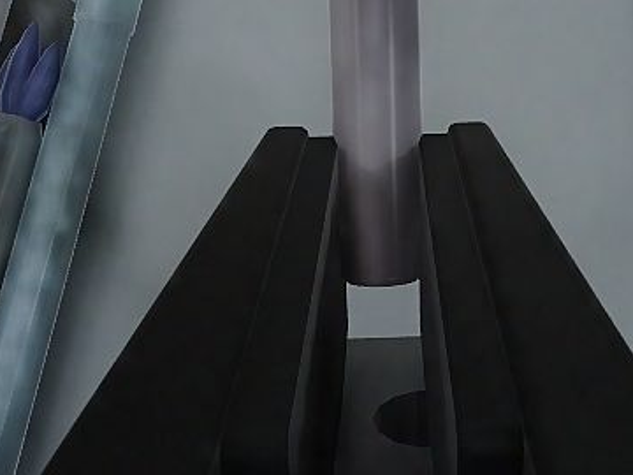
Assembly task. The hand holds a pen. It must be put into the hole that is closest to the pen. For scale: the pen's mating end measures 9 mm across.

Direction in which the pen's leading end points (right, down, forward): [0.03, 1.00, -0.04]
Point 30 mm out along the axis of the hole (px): (422, 79)
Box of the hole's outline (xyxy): [372, 390, 488, 446]
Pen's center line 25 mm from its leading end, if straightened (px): (375, 23)
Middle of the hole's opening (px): (430, 416)
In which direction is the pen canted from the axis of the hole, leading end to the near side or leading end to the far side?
Near side
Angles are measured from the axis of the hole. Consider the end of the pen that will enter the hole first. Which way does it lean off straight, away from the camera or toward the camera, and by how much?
Toward the camera, 6°
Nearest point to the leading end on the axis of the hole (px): (427, 303)
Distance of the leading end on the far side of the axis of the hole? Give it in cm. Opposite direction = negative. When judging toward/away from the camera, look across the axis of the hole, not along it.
0.73
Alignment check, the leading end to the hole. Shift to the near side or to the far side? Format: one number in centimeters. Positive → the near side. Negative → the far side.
0.73
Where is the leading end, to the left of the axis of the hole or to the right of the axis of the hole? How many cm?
Left, 0.41 cm
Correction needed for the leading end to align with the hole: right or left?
Right
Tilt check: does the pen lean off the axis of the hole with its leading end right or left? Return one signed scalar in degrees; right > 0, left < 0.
0
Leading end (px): (382, 279)
